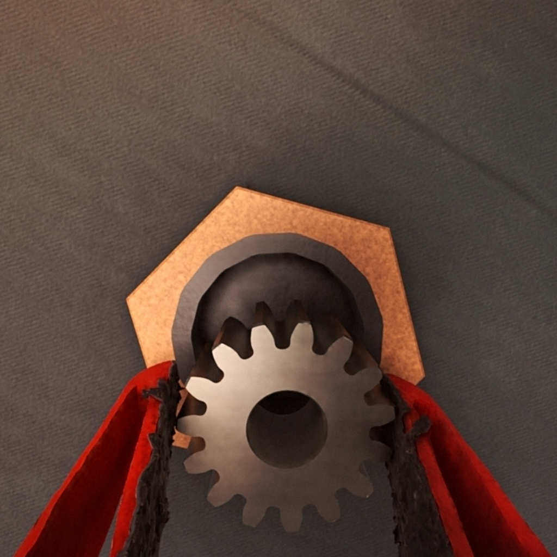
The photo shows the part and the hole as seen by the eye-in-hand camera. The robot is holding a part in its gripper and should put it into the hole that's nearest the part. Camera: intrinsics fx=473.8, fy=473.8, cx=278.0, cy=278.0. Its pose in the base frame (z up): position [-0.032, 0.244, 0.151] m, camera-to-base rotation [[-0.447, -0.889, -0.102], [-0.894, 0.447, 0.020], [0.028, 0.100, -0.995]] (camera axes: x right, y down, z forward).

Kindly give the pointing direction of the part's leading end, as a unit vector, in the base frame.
[0.01, -0.01, -1.00]
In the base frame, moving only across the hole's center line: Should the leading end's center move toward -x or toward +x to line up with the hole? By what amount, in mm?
9.1 mm +x
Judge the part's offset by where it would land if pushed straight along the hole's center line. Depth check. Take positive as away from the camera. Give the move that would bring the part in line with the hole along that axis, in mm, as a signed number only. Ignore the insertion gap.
-9.7
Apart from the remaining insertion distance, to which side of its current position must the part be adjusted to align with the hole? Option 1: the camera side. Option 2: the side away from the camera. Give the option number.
1
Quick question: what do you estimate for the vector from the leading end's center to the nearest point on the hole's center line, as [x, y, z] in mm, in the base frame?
[9.1, -3.5, 0.0]
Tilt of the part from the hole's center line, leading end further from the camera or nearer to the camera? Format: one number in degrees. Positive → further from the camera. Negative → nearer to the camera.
-1
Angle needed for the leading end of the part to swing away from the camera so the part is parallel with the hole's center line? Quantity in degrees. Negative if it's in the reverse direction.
1
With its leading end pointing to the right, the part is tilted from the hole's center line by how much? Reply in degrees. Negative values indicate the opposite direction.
0
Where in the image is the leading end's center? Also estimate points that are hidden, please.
[282, 384]
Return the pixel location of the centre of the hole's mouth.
[278, 338]
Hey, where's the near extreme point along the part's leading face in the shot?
[272, 299]
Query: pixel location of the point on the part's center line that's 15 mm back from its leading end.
[285, 408]
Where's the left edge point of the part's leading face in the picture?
[196, 394]
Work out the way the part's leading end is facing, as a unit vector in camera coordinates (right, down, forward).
[-0.02, -0.11, 0.99]
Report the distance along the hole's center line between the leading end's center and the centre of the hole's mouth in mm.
Unclear when looking along the axis: about 2 to 15 mm. A look from the side would help.
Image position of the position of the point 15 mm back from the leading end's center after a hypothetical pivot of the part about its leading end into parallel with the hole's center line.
[285, 407]
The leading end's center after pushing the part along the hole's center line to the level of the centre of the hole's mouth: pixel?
[281, 375]
